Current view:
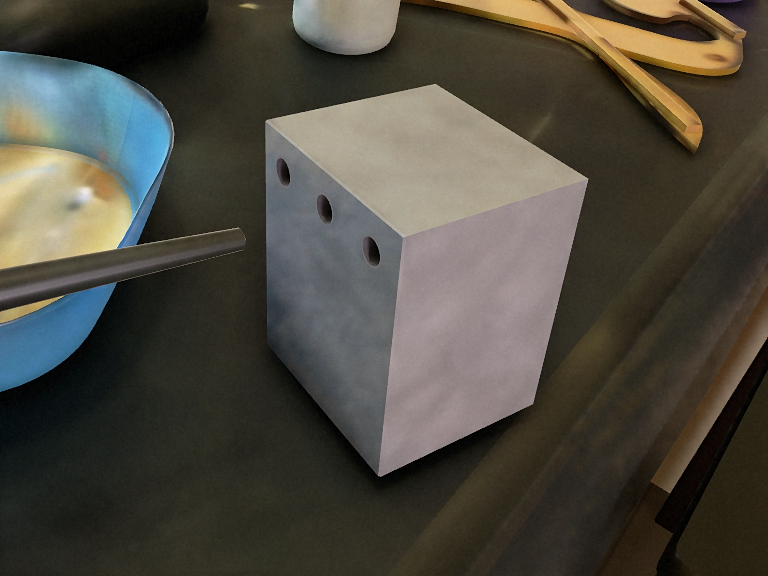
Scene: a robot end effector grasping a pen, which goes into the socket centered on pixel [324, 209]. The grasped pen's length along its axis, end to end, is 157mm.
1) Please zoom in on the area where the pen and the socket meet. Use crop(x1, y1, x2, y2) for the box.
crop(150, 30, 490, 370)
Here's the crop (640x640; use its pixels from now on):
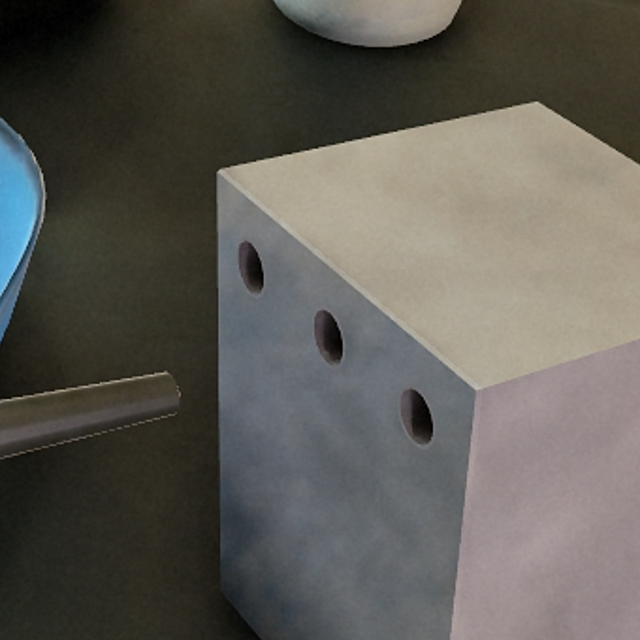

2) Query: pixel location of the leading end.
(179, 391)

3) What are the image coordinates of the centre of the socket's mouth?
(328, 337)

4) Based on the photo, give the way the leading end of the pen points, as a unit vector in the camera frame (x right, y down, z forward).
[0.81, -0.22, 0.55]

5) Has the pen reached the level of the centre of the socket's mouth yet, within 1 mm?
no

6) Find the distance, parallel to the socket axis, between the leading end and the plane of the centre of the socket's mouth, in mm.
20.4 mm

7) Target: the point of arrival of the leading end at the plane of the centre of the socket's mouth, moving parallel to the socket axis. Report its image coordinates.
(365, 338)

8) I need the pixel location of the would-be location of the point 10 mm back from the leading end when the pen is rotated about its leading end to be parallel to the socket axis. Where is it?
(78, 420)

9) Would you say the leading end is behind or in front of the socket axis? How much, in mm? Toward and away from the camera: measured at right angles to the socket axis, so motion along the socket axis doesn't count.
in front, 7.7 mm

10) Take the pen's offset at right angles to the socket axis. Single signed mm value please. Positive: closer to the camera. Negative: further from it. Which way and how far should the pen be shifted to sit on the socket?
-7.7

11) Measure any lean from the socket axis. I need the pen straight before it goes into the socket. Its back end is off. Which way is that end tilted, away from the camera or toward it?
Toward the camera.

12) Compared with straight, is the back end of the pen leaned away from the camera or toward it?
Toward the camera

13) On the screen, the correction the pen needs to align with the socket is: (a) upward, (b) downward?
(a) upward

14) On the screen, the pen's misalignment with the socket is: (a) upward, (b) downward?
(b) downward

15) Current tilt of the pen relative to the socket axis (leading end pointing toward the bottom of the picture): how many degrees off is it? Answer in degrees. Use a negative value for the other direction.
4

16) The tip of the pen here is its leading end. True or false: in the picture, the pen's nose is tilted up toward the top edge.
False

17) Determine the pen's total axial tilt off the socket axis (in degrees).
5 deg
